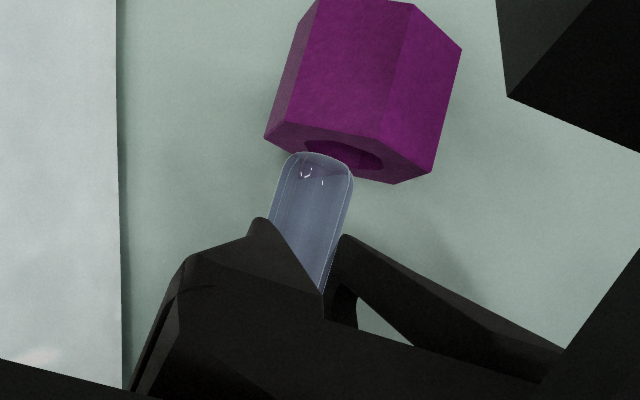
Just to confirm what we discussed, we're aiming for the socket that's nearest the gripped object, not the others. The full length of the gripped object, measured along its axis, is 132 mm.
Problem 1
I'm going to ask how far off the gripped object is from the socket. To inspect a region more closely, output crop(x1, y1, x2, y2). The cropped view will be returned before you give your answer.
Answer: crop(220, 110, 440, 330)
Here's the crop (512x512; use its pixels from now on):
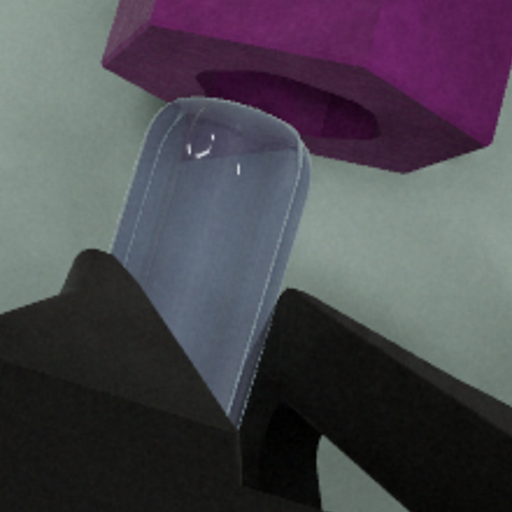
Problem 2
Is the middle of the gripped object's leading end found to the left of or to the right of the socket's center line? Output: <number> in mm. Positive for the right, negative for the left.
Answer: -4.6
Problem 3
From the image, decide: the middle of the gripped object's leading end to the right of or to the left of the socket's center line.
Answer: Left
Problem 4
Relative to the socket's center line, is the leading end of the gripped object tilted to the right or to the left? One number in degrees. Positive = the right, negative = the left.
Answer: 1
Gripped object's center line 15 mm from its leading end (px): (203, 242)
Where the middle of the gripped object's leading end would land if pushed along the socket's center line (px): (245, 101)
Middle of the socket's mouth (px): (288, 106)
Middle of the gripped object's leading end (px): (242, 111)
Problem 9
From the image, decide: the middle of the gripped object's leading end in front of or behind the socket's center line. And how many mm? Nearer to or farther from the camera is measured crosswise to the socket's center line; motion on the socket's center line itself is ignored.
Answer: 2.9 mm behind
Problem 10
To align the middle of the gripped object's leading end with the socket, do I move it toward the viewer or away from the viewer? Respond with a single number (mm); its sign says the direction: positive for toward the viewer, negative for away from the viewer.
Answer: 2.9
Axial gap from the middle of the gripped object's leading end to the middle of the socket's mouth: 1.2 mm
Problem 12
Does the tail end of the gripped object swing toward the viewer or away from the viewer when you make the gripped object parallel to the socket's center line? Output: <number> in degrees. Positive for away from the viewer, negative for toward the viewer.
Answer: -1
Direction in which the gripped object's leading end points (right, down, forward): [0.28, -0.94, 0.18]
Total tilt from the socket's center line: 1°
